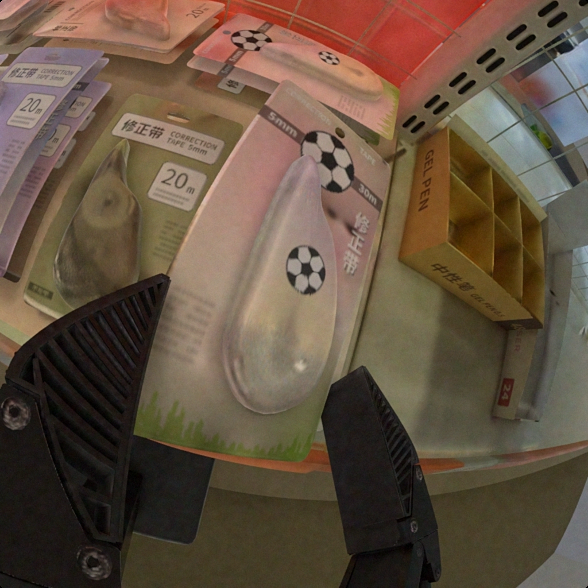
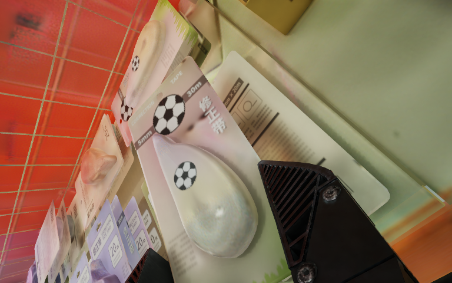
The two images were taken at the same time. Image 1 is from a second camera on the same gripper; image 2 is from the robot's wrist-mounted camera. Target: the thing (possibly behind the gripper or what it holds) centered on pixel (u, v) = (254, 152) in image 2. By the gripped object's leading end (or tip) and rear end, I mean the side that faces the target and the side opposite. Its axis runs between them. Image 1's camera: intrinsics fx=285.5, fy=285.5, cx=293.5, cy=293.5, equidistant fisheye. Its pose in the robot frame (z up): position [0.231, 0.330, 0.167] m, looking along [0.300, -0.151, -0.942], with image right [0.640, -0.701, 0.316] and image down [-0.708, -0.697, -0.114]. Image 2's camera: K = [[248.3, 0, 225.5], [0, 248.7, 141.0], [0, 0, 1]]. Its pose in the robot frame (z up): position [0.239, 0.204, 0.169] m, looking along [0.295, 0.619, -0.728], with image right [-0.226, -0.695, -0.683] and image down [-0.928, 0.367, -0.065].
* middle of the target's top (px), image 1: [291, 284]
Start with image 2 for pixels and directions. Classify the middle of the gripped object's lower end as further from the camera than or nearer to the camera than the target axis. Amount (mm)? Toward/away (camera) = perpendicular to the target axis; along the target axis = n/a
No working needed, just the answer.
further, 12.4 mm
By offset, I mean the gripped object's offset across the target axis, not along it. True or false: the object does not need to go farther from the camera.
True
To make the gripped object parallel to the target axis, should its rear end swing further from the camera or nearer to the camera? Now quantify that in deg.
further, 11 deg
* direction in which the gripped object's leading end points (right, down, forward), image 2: [0.52, 0.30, 0.80]
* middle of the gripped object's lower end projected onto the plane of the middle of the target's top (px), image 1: [265, 272]
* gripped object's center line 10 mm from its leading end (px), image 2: [183, 162]
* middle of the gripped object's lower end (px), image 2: [193, 166]
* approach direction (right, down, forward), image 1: [-0.32, 0.11, 0.94]
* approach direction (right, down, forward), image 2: [0.68, 0.06, 0.73]
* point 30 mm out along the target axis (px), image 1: [310, 275]
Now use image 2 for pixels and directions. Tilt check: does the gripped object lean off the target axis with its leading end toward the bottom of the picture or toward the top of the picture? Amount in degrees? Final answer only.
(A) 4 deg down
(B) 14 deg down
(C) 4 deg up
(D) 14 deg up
B
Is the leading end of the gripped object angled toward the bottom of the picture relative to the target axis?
yes
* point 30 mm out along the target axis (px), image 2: [227, 150]
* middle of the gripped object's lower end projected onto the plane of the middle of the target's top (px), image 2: [241, 165]
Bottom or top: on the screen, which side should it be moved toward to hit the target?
top
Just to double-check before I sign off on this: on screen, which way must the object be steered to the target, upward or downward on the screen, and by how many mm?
Upward, 10.7 mm
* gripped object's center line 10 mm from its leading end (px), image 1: [309, 244]
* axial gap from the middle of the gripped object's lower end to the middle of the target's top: 49.8 mm
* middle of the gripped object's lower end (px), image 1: [293, 249]
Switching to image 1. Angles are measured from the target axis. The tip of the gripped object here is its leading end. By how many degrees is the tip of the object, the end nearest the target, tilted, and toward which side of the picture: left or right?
17° to the left
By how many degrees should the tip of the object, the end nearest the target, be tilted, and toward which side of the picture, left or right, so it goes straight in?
17° to the right
